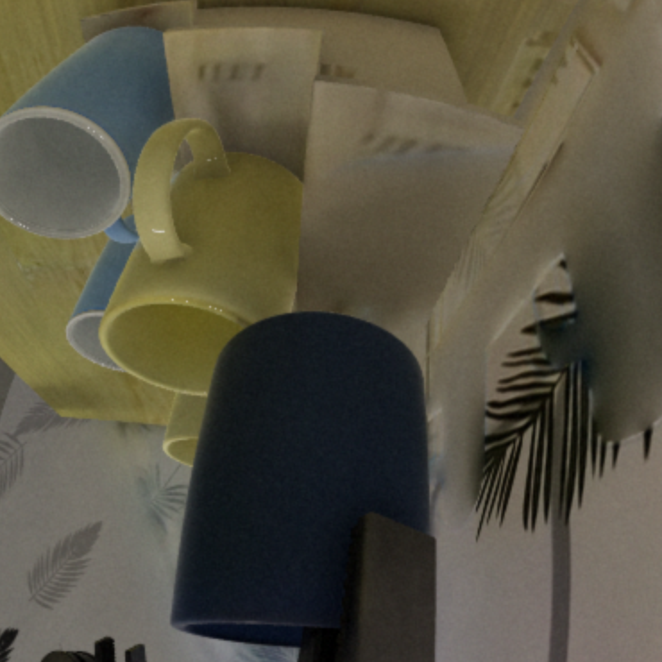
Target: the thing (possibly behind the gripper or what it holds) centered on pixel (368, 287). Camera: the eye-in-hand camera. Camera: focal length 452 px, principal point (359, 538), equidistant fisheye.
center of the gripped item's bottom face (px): (318, 381)
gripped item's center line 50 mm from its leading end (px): (308, 500)
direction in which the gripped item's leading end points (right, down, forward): [0.03, -0.95, 0.31]
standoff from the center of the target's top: 50.8 mm
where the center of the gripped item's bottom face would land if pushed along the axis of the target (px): (335, 284)
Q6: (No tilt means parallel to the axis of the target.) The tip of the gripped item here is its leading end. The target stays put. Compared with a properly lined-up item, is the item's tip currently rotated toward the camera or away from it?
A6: The tip is rotated 9° away from the camera.
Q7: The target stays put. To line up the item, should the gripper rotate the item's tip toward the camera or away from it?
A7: Rotate the tip 9° toward the camera.
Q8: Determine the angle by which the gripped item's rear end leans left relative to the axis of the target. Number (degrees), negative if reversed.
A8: -3
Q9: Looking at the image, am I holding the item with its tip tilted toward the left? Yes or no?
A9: Yes
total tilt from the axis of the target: 10 degrees
